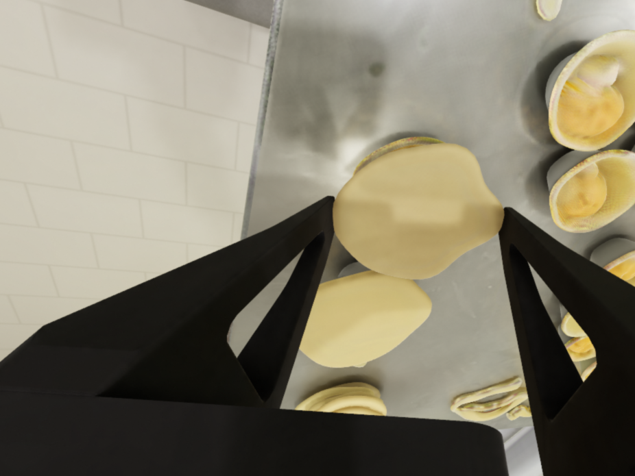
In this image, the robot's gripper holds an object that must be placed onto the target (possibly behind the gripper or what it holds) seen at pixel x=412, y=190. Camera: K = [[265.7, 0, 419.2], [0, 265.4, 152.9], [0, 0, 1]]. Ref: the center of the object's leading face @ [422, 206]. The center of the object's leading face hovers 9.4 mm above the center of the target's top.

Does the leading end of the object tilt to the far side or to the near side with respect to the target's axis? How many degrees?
3 deg to the far side
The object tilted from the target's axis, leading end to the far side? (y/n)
yes
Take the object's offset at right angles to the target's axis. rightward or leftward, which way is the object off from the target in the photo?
rightward
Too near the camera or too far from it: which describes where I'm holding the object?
Too far from it.
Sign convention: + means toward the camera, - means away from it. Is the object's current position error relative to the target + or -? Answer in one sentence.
The error is -.
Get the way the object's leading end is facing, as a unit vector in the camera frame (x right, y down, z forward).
[0.03, -0.48, 0.87]
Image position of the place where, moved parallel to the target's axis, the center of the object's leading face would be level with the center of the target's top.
[418, 193]
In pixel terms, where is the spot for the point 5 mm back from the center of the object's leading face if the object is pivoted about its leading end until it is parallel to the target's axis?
[424, 214]
